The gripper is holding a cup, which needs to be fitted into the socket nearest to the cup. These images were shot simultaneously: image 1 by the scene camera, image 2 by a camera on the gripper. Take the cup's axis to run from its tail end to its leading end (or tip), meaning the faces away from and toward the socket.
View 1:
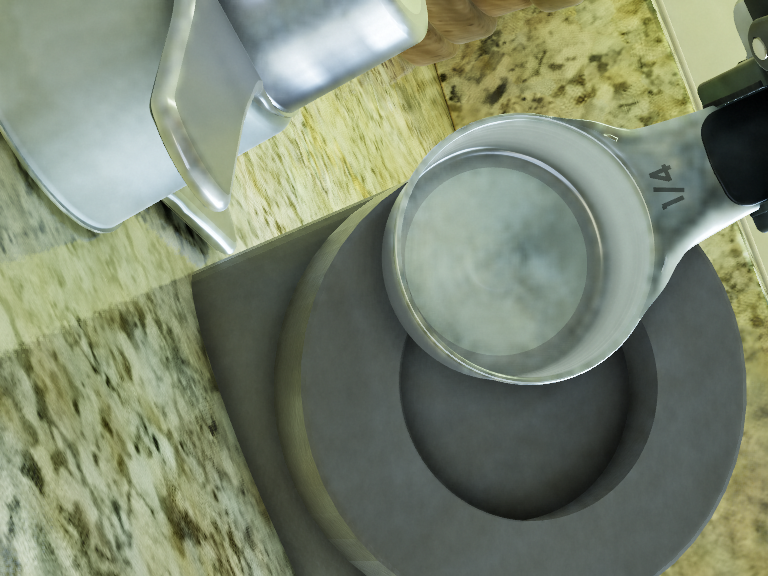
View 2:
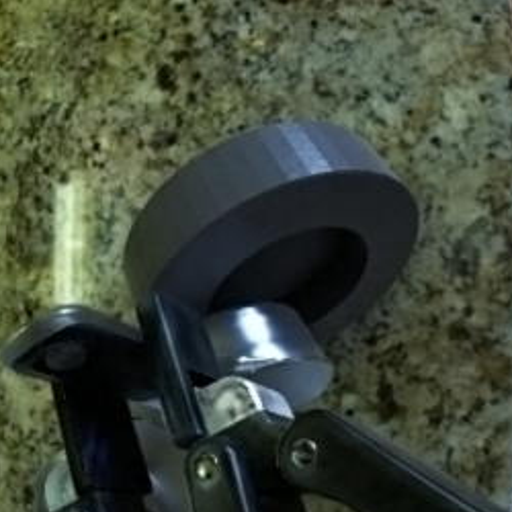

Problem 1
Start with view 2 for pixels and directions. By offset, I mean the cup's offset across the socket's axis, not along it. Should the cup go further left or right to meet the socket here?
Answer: right

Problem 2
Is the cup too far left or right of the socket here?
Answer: left

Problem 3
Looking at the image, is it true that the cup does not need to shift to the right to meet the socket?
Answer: No

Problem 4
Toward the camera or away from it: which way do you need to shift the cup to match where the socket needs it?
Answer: Toward

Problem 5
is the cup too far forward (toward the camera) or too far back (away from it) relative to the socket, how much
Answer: too far back, 6.4 mm

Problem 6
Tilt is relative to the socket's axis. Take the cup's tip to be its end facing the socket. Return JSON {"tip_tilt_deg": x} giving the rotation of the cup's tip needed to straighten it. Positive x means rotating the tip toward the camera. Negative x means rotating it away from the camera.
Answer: {"tip_tilt_deg": -3}

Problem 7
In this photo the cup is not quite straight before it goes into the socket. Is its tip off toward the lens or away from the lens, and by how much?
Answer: Toward the lens, 3°
